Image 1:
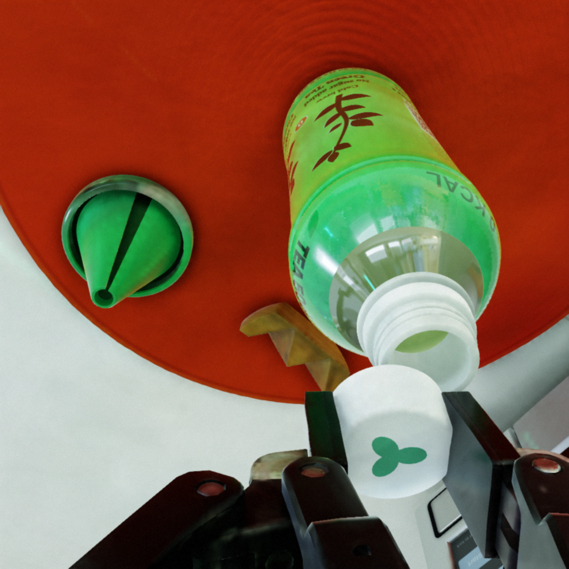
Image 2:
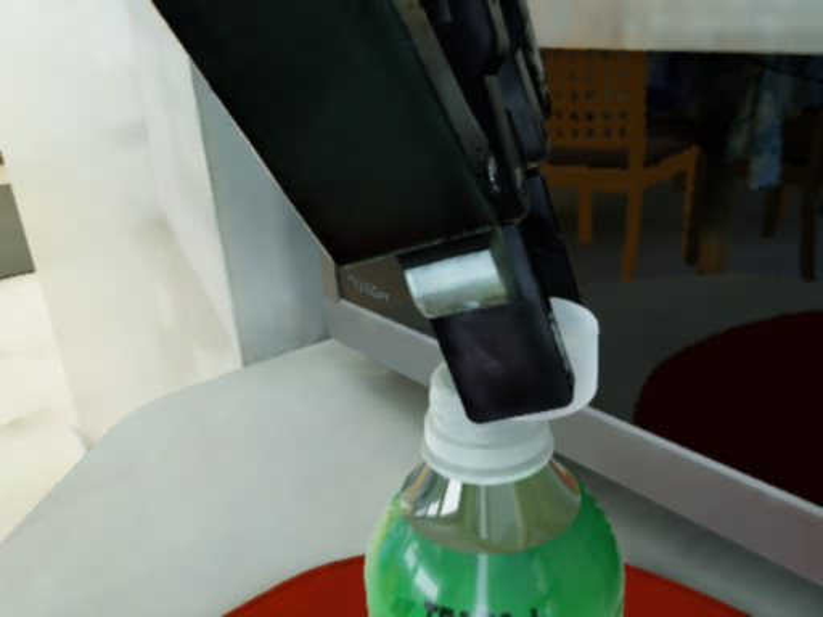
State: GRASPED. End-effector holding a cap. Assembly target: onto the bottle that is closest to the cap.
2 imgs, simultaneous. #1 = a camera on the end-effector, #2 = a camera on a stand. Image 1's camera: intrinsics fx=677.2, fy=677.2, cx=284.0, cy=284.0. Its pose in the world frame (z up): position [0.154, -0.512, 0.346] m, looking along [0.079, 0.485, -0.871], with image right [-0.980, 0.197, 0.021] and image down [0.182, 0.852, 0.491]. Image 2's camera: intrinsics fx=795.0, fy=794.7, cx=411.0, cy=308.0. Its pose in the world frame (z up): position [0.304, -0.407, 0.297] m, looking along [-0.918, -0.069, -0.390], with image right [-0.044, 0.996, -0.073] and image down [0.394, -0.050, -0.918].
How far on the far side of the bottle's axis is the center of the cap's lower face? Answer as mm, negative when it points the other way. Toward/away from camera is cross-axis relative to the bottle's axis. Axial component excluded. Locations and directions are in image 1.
7.3

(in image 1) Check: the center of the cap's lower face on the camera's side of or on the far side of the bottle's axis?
far side
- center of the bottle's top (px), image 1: [429, 365]
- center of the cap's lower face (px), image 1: [384, 410]
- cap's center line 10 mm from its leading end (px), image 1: [390, 437]
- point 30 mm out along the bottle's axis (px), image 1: [459, 449]
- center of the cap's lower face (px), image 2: [525, 386]
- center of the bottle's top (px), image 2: [484, 374]
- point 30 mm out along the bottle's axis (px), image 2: [479, 256]
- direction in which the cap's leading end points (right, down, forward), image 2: [0.06, 0.92, 0.39]
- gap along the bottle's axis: 3.6 mm
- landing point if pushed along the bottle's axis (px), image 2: [526, 401]
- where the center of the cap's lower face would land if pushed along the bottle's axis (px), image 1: [382, 401]
